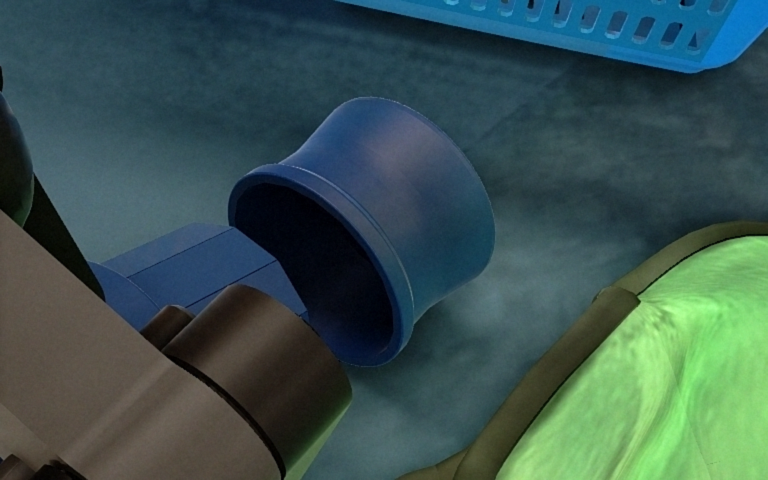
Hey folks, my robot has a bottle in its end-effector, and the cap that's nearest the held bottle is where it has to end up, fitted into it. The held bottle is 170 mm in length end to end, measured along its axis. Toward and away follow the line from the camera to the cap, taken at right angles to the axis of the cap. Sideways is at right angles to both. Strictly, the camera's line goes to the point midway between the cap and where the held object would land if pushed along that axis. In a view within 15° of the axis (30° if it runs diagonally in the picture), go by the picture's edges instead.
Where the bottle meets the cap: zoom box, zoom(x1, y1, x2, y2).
zoom(80, 120, 440, 480)
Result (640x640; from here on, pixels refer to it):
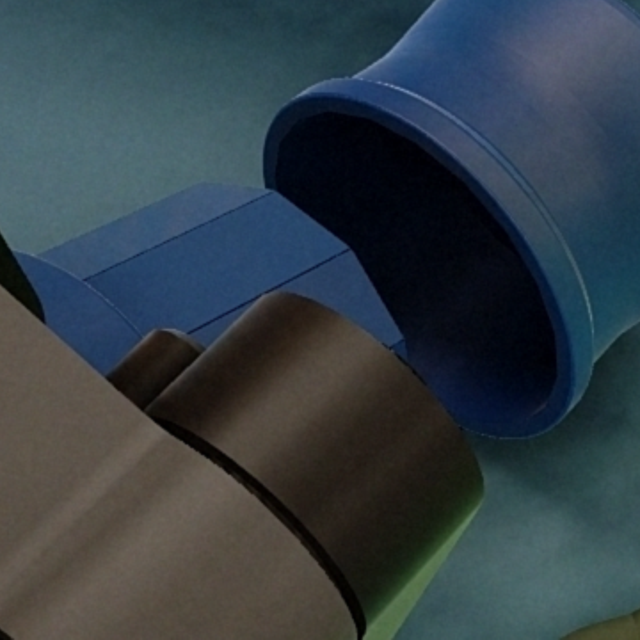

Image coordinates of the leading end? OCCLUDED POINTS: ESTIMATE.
[268, 360]

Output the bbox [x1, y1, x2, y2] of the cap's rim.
[276, 112, 558, 423]

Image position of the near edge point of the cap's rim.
[489, 209]

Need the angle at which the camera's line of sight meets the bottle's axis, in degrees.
50 degrees

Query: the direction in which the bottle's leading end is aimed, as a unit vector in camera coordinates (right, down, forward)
[0.57, -0.32, 0.76]

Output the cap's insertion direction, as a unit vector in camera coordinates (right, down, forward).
[0.63, -0.55, 0.55]

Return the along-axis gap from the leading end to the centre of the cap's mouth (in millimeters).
20 mm

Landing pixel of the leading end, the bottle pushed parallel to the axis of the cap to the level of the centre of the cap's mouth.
[391, 258]

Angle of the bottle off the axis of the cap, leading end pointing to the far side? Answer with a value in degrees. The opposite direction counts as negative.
16

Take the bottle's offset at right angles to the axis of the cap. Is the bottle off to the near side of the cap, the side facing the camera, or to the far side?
far

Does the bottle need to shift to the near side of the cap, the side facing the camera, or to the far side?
near

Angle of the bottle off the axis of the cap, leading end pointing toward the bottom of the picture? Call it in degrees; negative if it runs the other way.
8

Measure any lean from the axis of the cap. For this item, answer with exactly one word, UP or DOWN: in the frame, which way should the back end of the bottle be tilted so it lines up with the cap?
DOWN

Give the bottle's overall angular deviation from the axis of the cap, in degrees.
18 degrees
